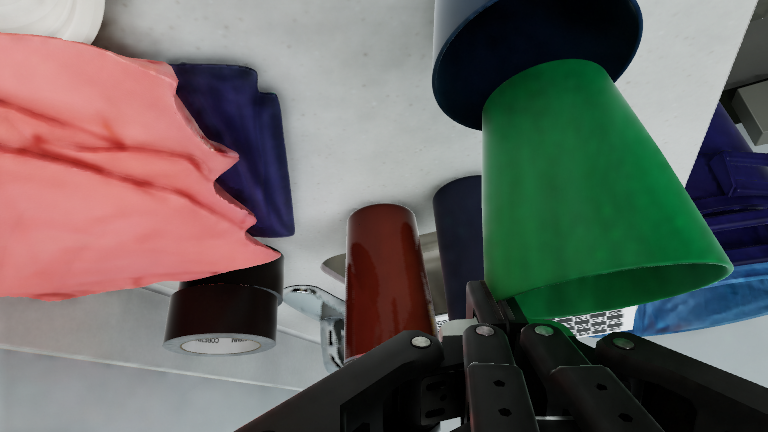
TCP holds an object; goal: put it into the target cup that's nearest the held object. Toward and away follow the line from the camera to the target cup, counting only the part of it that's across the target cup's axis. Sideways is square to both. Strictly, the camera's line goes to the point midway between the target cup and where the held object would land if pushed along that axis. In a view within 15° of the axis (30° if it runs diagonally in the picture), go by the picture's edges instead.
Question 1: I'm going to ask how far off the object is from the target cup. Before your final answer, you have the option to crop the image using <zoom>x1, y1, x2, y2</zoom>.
<zoom>358, 0, 768, 410</zoom>
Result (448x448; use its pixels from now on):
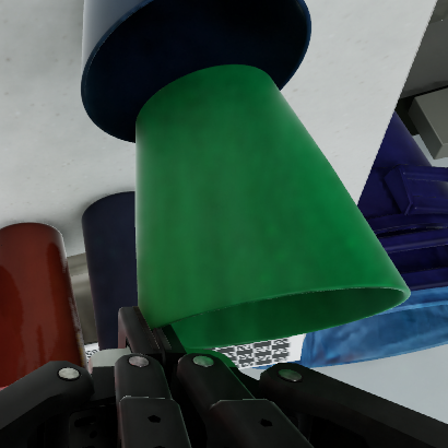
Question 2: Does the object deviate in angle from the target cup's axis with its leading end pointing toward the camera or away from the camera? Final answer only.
Toward
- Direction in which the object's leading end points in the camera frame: [-0.10, -0.92, 0.39]
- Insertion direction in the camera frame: [-0.07, -0.88, 0.46]
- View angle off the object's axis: 57°
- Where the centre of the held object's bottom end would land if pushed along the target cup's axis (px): [199, 102]
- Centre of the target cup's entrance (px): [190, 75]
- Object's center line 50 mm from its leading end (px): [236, 229]
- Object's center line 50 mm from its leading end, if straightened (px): [237, 223]
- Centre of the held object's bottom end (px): [201, 111]
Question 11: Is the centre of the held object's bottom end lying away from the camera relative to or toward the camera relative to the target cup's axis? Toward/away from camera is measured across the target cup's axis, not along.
Away
